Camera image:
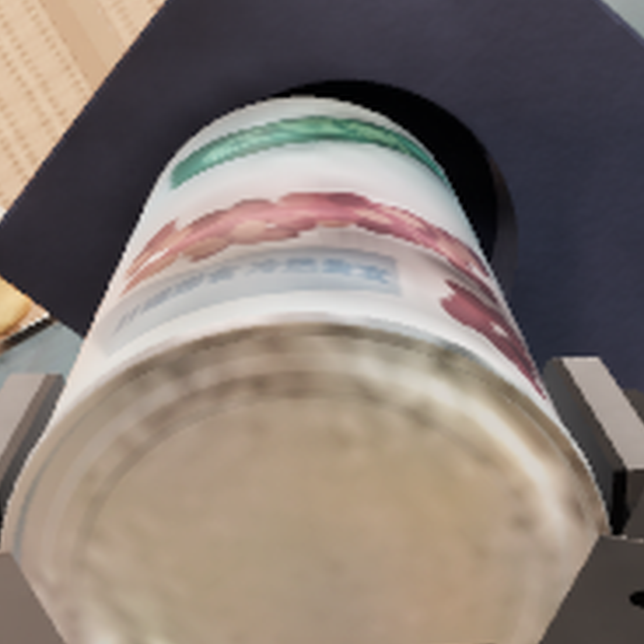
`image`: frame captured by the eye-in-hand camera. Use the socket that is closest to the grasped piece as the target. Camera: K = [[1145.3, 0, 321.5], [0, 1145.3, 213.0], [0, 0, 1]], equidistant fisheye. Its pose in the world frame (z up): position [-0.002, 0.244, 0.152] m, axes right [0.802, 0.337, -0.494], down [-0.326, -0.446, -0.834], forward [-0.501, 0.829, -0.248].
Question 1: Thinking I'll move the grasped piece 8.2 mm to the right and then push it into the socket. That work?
Yes. It's already straight, so go ahead.
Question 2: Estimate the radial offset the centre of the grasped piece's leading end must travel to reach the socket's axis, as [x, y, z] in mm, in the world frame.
[6.7, 3.1, -3.5]
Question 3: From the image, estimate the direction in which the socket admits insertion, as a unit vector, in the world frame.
[-0.42, 0.91, 0.00]
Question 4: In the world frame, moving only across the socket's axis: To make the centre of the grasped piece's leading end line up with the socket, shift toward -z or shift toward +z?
-z
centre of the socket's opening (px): (344, 254)
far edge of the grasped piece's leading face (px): (321, 407)
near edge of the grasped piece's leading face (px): (283, 98)
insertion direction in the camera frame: [-0.03, -0.27, 0.96]
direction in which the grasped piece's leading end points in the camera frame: [-0.02, -0.28, 0.96]
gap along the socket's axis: 0.9 mm
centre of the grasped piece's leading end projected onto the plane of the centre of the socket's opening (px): (303, 258)
